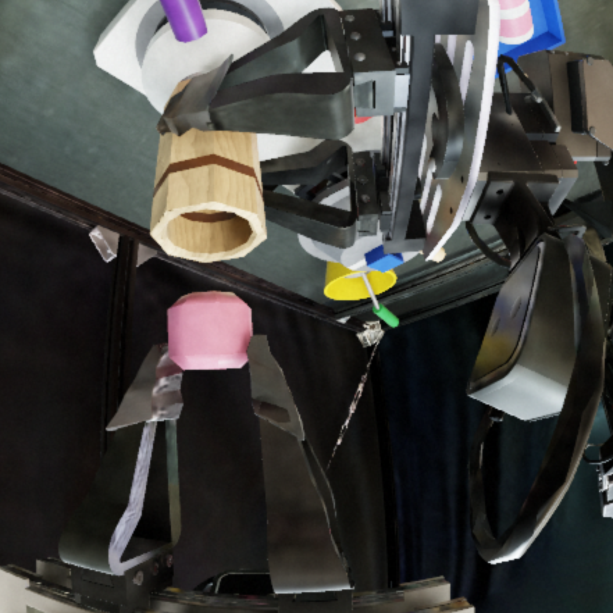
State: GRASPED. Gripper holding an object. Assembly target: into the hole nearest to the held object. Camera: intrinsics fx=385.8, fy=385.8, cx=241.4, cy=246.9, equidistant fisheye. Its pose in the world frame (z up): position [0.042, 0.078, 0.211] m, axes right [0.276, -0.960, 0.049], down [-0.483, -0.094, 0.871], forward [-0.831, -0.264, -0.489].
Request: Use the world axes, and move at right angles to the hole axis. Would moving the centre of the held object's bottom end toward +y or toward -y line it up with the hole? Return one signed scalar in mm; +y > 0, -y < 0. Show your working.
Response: Move to the right ≈ 0.0 mm, along [0.21, -0.98, 0.00]
Move away from the viewer ≈ 2.9 mm, along [-0.98, -0.21, 0.00]
y: 0.0 × -0.98 + 2.9 × -0.21 = -0.6 mm
=> -0.6
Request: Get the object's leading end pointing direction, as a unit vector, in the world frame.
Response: [0.19, 0.06, -0.98]
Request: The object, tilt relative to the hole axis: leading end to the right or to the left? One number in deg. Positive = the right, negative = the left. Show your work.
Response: Leading end at (209, 296)
20 mm back along its center line: (211, 354)
If it were straight, that would be at (210, 352)
The difference has a component of 1.2 px to the right
At about 3.0 px/mm, that's 1.2 / 3.0 = 0.4 mm
Its back end leans asin(0.4 / 20) = 1° that way, so its leading end points to the left
=> -1
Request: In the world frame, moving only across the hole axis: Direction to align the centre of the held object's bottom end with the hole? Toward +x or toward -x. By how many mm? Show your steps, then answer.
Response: Move to the right ≈ 0.0 mm, along [0.21, -0.98, 0.00]
Move away from the viewer ≈ 2.9 mm, along [-0.98, -0.21, 0.00]
x: 0.0 × 0.21 + 2.9 × -0.98 = -2.8 mm
=> -x, 2.8 mm
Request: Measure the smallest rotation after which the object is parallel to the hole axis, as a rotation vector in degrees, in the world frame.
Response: [-4, 11, 0]
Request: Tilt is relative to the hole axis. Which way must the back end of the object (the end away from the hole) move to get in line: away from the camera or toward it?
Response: Toward it
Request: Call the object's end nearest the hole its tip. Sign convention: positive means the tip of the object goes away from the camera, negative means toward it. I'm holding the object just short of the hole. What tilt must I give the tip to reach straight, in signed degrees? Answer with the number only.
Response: 11
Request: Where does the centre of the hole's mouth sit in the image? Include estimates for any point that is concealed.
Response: (208, 236)
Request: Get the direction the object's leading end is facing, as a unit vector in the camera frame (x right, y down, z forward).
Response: [-0.05, -0.95, 0.31]
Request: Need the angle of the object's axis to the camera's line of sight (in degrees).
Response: 79°
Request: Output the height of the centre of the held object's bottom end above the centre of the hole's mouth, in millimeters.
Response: 26.1 mm
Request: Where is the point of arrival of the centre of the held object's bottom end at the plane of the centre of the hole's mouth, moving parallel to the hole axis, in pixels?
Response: (208, 232)
